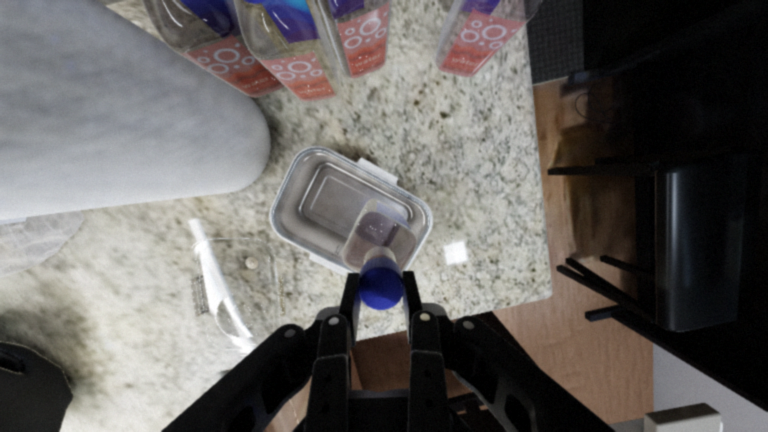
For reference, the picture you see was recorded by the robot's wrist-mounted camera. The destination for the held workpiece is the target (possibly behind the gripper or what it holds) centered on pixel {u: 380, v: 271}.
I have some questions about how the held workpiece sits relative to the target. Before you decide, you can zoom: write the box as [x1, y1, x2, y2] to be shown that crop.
[350, 230, 450, 330]
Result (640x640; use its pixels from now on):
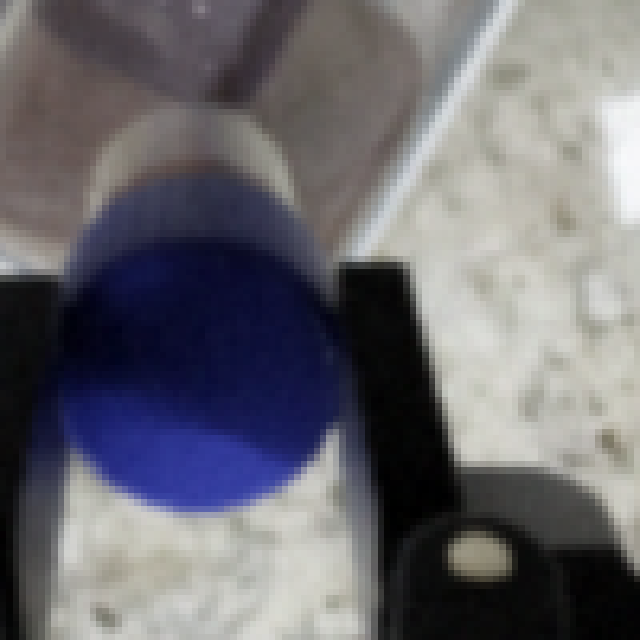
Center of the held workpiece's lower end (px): (197, 307)
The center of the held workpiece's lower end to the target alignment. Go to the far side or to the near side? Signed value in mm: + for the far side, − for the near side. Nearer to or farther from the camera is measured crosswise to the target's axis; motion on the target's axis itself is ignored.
-2.1
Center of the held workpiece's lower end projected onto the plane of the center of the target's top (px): (196, 281)
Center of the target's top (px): (194, 264)
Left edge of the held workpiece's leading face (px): (57, 312)
